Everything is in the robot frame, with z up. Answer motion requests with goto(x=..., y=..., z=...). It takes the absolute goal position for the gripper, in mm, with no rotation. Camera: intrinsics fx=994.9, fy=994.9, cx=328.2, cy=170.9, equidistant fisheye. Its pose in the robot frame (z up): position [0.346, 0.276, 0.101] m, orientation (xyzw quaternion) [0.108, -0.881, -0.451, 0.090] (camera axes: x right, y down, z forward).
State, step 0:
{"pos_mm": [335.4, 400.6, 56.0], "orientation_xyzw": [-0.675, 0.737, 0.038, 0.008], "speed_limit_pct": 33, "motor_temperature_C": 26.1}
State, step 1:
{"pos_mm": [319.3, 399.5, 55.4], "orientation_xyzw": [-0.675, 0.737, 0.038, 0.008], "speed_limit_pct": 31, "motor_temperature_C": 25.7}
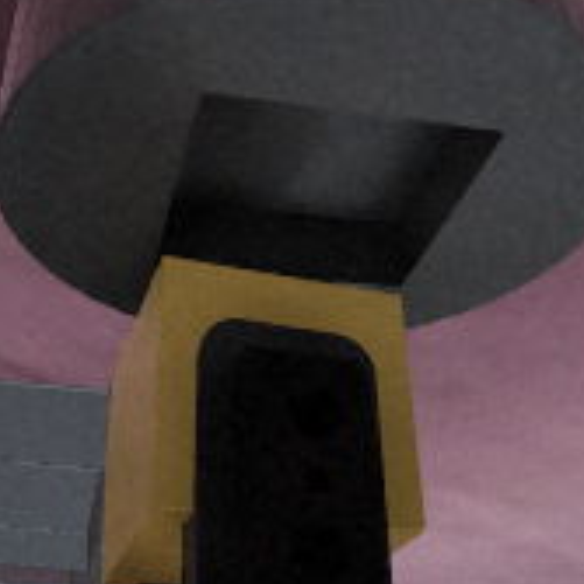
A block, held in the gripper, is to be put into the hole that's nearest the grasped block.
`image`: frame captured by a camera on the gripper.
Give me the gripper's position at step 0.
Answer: [335.4, 400.6, 56.0]
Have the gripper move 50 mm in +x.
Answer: goto(x=369.3, y=399.5, z=55.4)
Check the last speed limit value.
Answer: 31%
